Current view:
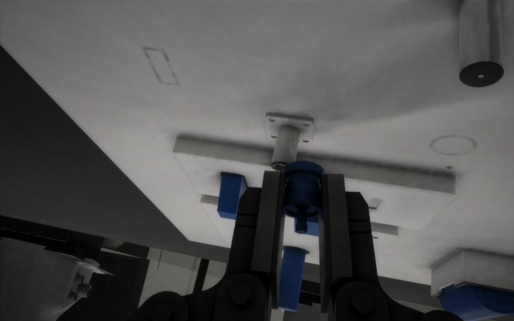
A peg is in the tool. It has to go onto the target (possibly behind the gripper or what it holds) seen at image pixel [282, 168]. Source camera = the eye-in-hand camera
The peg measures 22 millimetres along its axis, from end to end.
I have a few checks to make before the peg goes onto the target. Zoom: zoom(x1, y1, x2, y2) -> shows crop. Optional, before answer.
zoom(250, 140, 370, 260)
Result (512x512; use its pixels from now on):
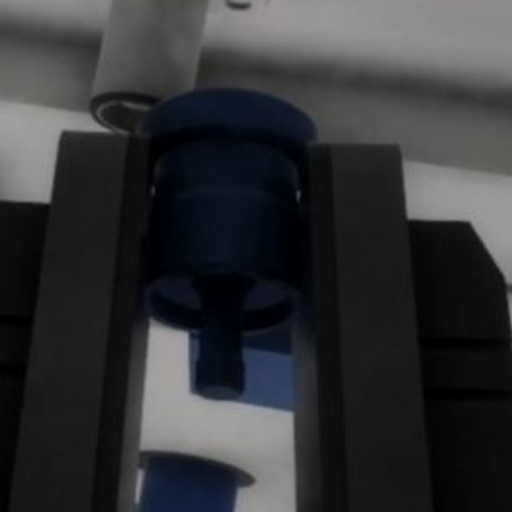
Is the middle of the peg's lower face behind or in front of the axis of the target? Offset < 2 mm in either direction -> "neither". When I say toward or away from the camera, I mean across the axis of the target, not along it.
In front
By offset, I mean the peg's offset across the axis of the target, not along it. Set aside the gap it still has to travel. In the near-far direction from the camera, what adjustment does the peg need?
Move it farther from the camera.
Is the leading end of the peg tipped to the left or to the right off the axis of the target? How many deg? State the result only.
Left, 7°
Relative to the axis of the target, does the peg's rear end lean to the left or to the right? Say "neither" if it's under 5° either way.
Right
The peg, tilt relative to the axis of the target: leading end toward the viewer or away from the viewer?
Away
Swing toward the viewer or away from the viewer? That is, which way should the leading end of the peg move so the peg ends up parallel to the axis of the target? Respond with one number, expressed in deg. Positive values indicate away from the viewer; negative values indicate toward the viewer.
-7
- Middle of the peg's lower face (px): (226, 130)
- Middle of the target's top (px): (136, 120)
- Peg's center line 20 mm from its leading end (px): (220, 366)
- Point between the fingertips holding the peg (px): (223, 285)
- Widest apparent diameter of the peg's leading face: 182 px
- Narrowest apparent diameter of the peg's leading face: 88 px
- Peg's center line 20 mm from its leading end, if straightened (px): (185, 371)
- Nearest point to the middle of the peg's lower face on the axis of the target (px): (132, 142)
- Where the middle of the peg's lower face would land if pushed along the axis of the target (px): (230, 106)
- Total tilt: 9°
